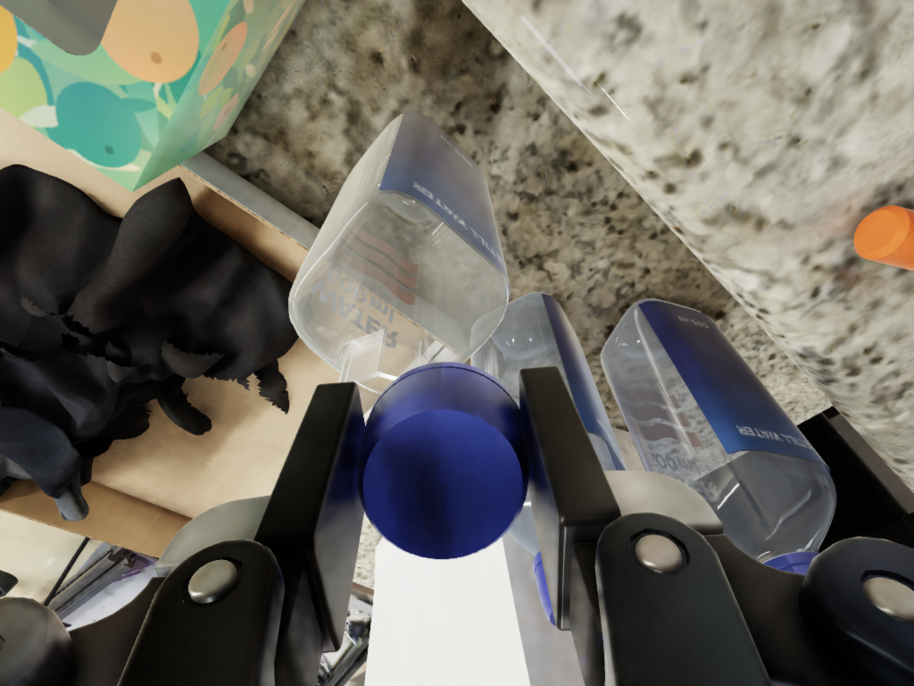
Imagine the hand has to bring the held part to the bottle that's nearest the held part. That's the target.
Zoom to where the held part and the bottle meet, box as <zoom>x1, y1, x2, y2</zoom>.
<zoom>220, 200, 630, 610</zoom>
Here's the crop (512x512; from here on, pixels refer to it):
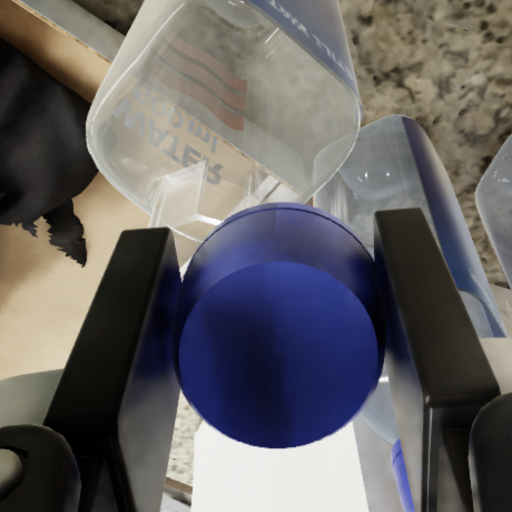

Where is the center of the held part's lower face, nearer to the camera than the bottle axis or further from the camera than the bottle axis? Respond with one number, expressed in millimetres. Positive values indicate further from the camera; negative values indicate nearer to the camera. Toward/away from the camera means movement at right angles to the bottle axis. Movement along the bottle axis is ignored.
-13

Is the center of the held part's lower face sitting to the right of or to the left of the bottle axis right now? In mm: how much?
right, 14 mm

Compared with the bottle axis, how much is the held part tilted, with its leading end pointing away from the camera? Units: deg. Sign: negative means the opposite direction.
+27

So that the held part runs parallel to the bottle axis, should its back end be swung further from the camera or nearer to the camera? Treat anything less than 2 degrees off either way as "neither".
further

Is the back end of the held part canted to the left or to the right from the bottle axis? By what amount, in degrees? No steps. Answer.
left, 4 degrees

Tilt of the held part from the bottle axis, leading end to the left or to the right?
right

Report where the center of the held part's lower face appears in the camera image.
[281, 297]

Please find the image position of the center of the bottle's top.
[204, 264]

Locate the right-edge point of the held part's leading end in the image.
[380, 305]

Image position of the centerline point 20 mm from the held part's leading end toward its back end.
[277, 352]

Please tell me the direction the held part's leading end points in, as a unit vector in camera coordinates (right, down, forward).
[0.00, -0.16, 0.99]

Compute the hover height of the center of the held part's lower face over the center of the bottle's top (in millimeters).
19 mm

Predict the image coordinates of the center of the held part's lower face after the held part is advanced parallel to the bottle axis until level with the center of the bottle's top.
[281, 218]

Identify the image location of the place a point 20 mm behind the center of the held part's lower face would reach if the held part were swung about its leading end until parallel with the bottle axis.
[281, 410]

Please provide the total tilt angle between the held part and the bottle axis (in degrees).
28 degrees
